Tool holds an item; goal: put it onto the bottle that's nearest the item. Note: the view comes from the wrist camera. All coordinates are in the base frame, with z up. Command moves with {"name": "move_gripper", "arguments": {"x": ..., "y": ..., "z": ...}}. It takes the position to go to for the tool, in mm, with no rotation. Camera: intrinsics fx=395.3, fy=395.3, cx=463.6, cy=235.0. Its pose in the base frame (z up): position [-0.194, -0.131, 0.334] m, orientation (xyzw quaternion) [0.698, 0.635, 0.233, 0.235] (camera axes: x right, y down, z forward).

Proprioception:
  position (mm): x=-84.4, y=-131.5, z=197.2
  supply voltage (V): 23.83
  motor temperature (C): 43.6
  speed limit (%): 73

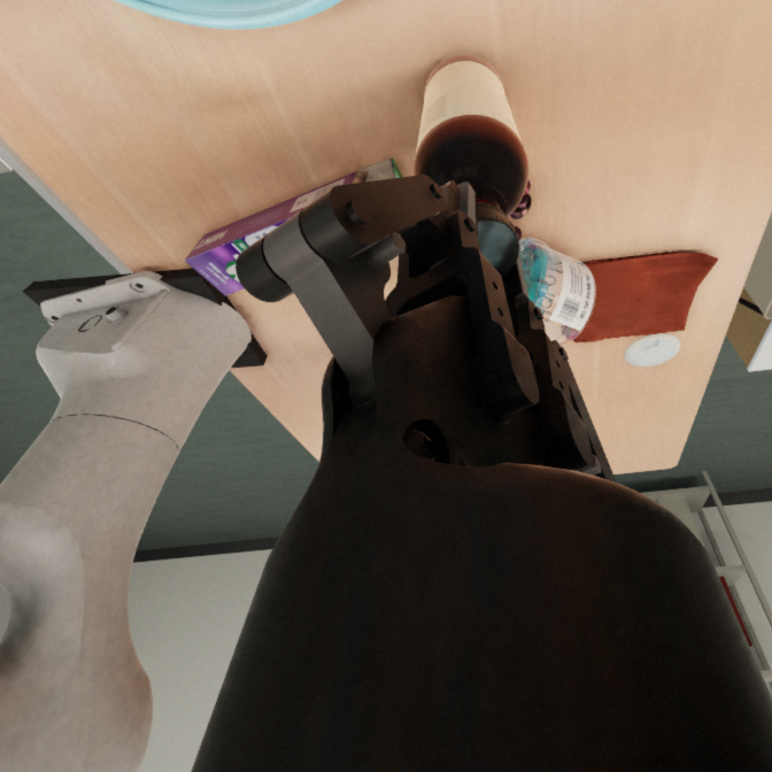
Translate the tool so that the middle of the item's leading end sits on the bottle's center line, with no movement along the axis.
{"name": "move_gripper", "arguments": {"x": -79.3, "y": -131.6, "z": 197.2}}
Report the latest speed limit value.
73%
